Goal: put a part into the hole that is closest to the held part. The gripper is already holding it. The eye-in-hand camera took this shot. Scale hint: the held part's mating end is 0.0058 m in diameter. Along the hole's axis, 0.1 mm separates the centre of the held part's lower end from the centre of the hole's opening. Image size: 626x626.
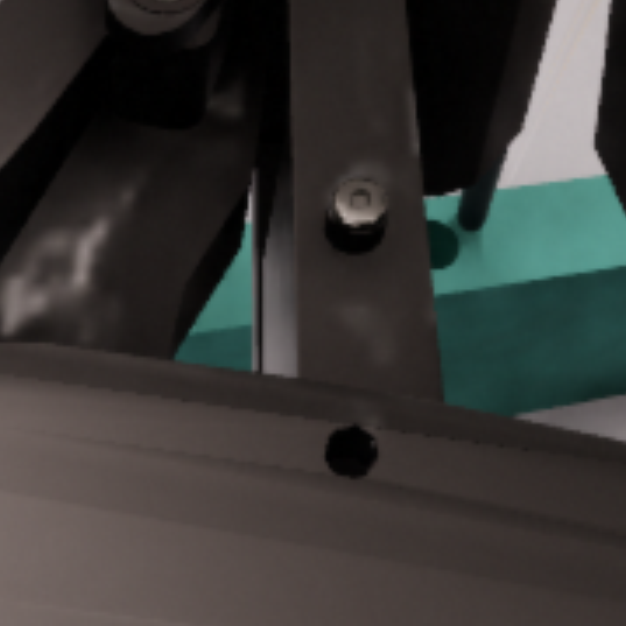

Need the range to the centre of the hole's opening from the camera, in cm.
28.5 cm
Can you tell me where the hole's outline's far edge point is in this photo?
(442, 222)
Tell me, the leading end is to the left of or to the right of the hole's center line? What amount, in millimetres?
3.8 mm right
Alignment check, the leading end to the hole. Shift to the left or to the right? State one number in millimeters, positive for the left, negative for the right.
3.8
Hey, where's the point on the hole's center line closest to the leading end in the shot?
(433, 244)
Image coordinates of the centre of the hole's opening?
(433, 244)
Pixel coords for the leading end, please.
(469, 225)
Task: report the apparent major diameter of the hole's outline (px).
55
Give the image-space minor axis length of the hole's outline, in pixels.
48
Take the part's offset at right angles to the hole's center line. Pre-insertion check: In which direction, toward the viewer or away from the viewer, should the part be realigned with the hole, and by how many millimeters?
Toward the viewer, 5.6 mm
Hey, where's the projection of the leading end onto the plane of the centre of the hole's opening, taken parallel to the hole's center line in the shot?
(469, 225)
